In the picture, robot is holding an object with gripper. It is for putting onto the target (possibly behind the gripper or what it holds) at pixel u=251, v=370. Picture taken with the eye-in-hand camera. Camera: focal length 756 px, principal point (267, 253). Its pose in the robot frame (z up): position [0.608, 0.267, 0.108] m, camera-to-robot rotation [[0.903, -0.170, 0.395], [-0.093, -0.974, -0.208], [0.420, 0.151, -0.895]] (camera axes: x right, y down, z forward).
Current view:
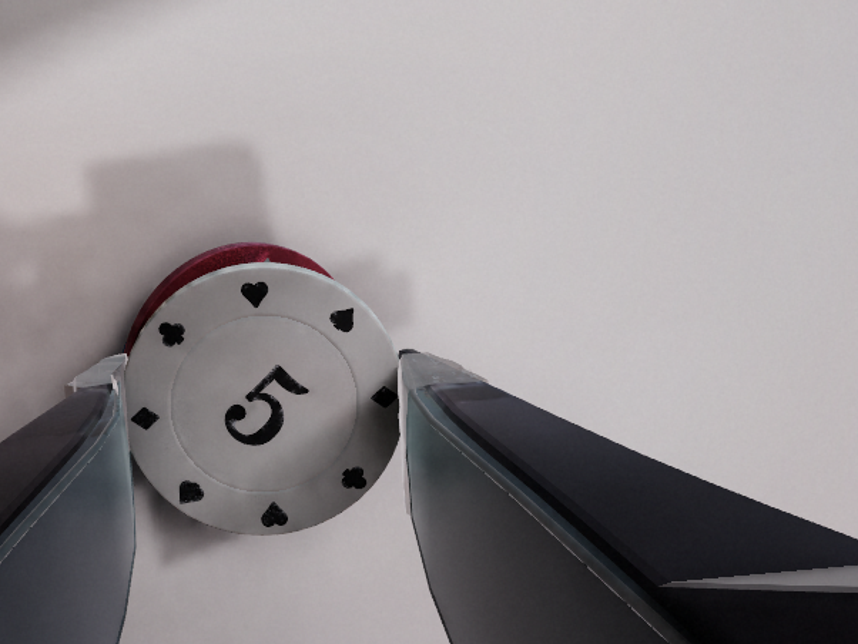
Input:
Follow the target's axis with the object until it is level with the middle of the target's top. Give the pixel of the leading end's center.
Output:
(236, 377)
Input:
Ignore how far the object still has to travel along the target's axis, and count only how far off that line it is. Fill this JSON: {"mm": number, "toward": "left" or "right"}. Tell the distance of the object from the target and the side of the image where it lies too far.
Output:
{"mm": 2, "toward": "left"}
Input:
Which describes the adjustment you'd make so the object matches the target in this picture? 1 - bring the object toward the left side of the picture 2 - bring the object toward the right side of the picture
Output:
2
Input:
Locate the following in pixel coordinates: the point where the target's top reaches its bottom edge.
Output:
(251, 490)
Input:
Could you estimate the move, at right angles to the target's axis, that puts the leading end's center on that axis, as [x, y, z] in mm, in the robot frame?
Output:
[2.5, 0.5, 0.0]
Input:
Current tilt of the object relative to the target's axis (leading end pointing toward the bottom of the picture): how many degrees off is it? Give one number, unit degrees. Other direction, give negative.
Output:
-1
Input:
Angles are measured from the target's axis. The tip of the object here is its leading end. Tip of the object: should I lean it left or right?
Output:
Left.
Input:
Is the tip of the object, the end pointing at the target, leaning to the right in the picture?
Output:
Yes
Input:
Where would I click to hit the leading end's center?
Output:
(263, 398)
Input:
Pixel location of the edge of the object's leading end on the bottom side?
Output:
(263, 525)
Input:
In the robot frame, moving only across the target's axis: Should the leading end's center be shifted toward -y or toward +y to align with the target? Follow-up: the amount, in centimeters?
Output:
+y, 0.1 cm
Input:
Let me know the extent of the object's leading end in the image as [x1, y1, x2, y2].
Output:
[124, 262, 402, 525]
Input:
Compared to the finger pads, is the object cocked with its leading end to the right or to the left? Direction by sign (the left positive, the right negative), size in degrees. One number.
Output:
0
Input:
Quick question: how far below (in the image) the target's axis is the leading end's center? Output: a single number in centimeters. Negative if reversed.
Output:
0.1
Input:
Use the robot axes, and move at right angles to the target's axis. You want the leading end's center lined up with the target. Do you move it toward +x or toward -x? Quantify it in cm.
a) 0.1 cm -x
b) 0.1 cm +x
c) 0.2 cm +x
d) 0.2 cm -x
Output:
c
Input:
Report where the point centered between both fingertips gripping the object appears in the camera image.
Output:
(263, 389)
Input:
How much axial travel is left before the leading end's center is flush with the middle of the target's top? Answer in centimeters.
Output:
1.0 cm
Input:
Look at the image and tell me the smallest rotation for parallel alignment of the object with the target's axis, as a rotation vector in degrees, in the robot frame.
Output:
[1, 23, 0]
